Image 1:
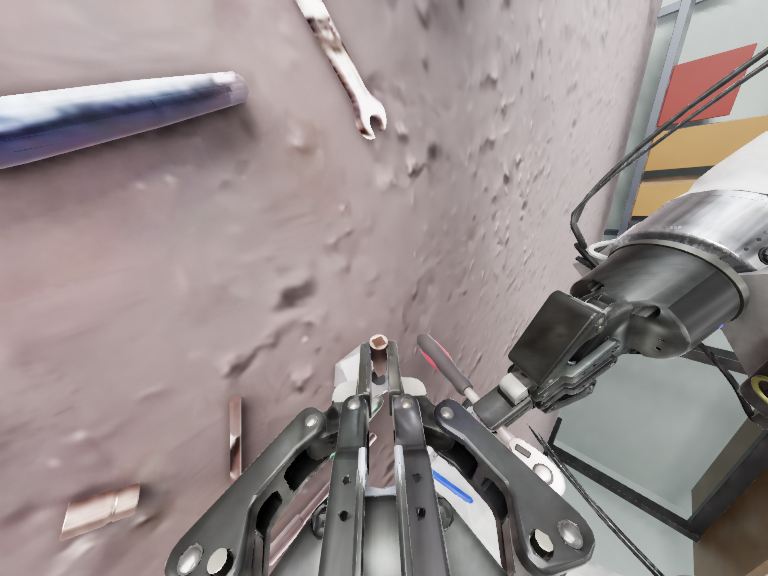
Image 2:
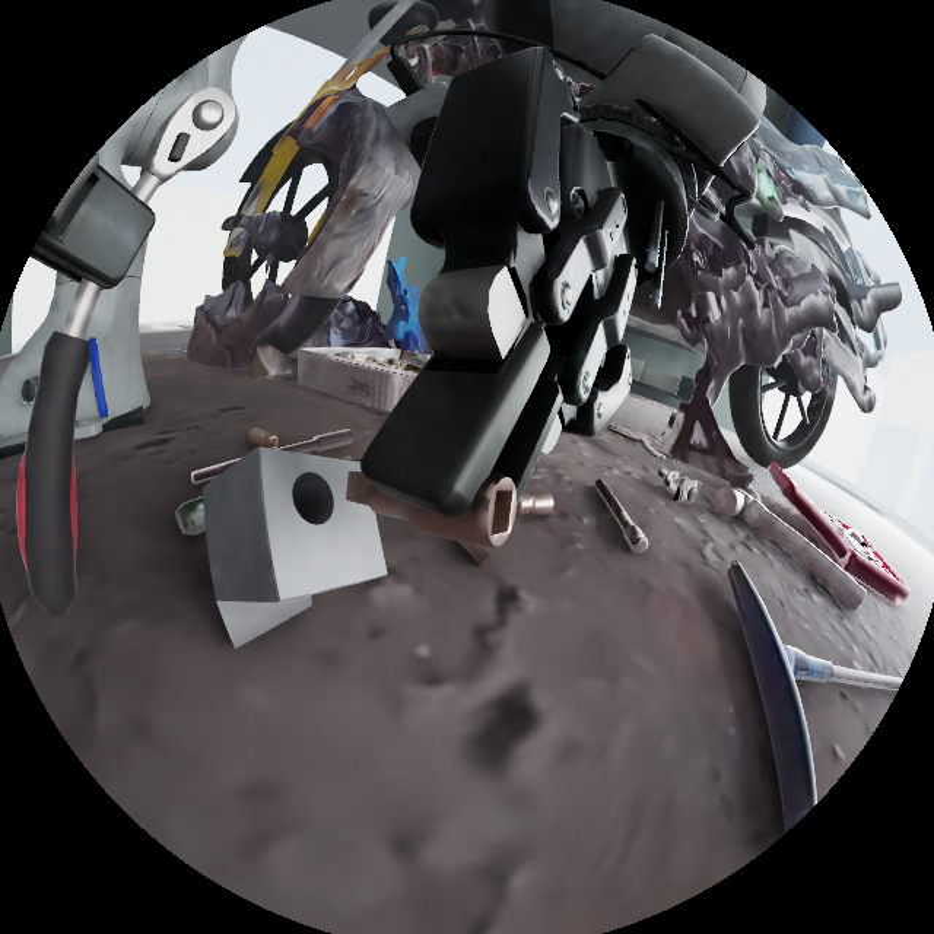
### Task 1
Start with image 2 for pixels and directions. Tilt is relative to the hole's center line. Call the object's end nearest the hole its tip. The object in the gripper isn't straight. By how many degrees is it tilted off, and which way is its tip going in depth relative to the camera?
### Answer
11.3°, tip away from the camera
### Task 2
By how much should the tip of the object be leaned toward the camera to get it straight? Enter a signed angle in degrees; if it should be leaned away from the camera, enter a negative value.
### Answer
11.3°
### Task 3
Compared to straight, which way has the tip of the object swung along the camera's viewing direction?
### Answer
Away from the camera
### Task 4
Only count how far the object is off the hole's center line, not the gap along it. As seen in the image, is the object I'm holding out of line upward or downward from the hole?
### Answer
downward
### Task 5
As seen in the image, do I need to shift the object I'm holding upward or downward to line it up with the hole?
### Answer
upward
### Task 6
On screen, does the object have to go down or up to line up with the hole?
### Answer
Up
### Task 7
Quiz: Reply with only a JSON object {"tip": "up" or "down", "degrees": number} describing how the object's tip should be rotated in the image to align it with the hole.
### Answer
{"tip": "down", "degrees": 19.5}
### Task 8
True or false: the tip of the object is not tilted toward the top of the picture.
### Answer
False
